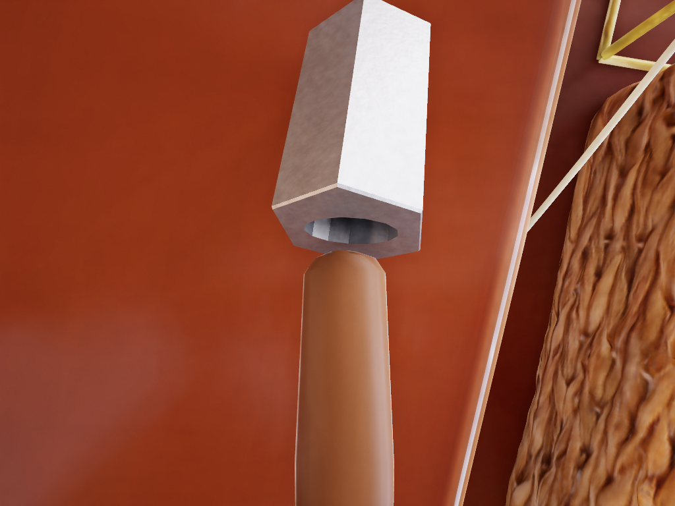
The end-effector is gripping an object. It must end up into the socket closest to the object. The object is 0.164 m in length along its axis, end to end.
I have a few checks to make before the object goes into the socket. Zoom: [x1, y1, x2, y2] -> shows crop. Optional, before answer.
[190, 136, 560, 506]
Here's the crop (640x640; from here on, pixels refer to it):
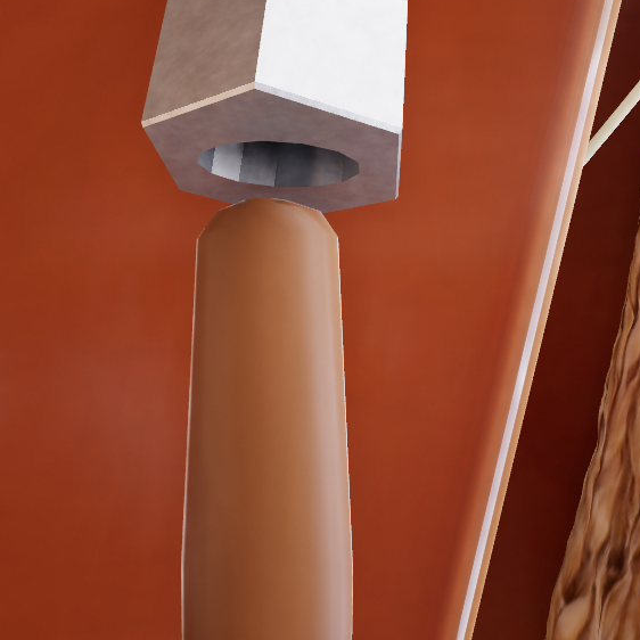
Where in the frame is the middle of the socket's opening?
(276, 165)
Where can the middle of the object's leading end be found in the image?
(266, 206)
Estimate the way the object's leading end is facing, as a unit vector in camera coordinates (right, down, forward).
[0.01, -0.98, 0.20]
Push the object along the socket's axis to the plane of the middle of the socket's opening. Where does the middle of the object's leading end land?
(269, 177)
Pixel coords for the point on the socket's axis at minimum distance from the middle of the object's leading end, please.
(272, 195)
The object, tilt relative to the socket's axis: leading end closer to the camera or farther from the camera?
closer
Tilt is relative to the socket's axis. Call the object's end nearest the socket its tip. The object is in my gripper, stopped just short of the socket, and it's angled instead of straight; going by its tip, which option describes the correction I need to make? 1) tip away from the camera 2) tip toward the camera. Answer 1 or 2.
1
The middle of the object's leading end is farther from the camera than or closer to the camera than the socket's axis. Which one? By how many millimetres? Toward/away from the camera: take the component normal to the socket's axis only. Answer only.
3 mm farther
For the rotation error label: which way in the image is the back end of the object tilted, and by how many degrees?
Right, 7°
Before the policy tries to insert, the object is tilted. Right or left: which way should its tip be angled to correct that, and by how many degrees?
Right, 7 degrees
